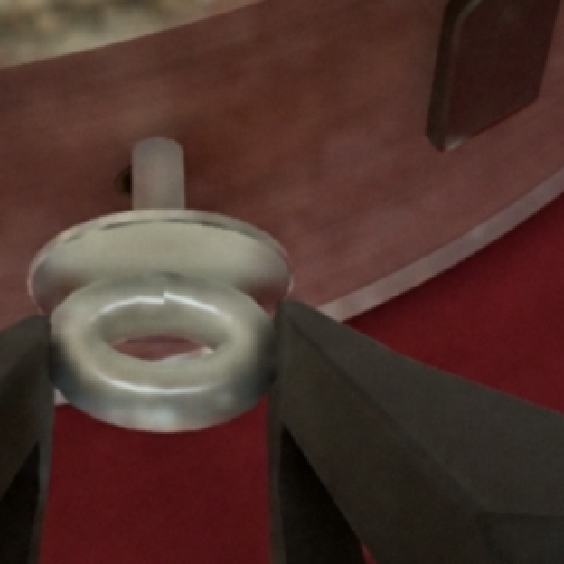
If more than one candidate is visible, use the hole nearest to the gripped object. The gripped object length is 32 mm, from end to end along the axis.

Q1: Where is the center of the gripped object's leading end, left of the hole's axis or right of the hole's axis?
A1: right
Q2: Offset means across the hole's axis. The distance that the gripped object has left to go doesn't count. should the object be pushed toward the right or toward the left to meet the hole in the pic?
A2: toward the left
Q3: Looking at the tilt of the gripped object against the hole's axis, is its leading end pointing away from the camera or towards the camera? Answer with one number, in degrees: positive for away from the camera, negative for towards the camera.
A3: 3
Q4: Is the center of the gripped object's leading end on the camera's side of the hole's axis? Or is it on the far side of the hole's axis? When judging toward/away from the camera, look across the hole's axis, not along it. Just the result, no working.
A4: camera's side
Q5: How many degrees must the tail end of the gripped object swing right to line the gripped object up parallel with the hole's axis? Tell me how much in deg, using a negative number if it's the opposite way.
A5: 12
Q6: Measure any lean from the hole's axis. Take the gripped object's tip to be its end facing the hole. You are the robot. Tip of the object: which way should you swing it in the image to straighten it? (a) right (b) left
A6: b
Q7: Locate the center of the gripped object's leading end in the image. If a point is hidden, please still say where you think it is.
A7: (157, 151)
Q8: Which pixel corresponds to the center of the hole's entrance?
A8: (147, 180)
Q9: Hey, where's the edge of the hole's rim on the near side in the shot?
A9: (143, 166)
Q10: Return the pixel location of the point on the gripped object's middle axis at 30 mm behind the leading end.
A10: (164, 412)
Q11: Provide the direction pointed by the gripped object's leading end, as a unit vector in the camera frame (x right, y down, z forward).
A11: [-0.03, -0.80, 0.60]
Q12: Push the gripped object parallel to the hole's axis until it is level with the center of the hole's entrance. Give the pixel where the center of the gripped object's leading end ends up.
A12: (154, 141)
